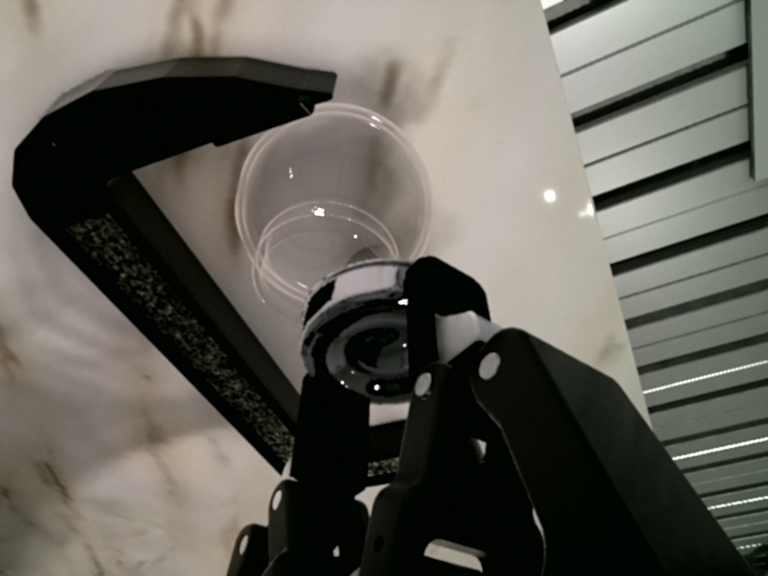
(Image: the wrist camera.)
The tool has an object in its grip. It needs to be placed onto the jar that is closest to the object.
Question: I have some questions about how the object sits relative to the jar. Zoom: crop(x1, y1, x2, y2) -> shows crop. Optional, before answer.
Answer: crop(290, 110, 720, 540)
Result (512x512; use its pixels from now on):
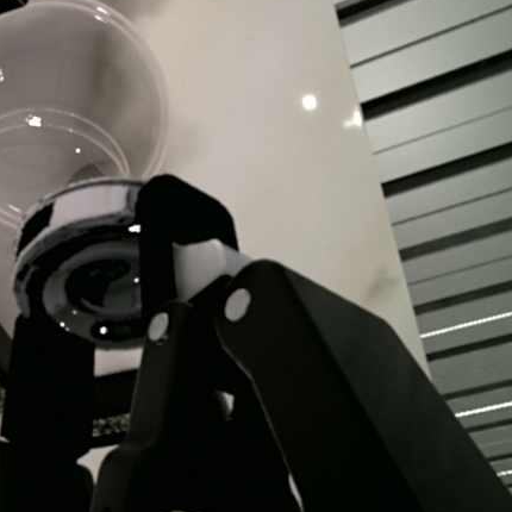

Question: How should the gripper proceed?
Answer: Swing the object's tail end 3.7° to the near side, pivoting on its leading end. Move the object 20.4 mm left. Then guide it straight on.
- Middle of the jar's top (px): (41, 210)
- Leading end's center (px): (115, 252)
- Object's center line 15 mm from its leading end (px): (116, 298)
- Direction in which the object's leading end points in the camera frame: [-0.01, -0.70, 0.72]
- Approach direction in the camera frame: [0.01, -0.65, 0.76]

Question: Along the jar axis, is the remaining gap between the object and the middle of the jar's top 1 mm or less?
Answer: No
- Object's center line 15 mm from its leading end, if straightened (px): (114, 295)
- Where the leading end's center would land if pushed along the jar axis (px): (115, 215)
